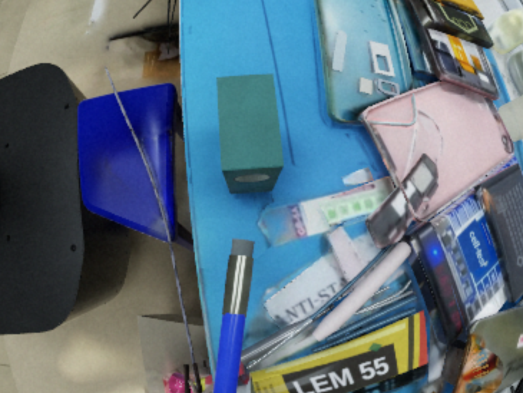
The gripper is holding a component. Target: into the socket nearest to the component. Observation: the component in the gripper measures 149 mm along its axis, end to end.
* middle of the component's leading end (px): [243, 240]
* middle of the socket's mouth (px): [252, 178]
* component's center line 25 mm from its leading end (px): [235, 307]
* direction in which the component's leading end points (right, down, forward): [0.12, -0.98, 0.18]
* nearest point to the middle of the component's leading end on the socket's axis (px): [257, 239]
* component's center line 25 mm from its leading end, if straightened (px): [248, 306]
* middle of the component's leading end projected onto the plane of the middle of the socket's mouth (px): [238, 169]

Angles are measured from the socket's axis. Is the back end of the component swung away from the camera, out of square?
No

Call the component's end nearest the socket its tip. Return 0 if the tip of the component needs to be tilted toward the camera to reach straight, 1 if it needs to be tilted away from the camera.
0

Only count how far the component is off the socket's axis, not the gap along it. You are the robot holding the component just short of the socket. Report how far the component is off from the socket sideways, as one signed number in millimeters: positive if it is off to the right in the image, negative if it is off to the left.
-5 mm

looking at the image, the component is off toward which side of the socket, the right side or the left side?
the left side

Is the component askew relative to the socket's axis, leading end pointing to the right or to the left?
right

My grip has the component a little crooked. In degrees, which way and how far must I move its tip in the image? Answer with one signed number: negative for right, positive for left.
11.0°

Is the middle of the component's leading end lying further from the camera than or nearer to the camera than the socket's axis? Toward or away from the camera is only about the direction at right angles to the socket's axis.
nearer
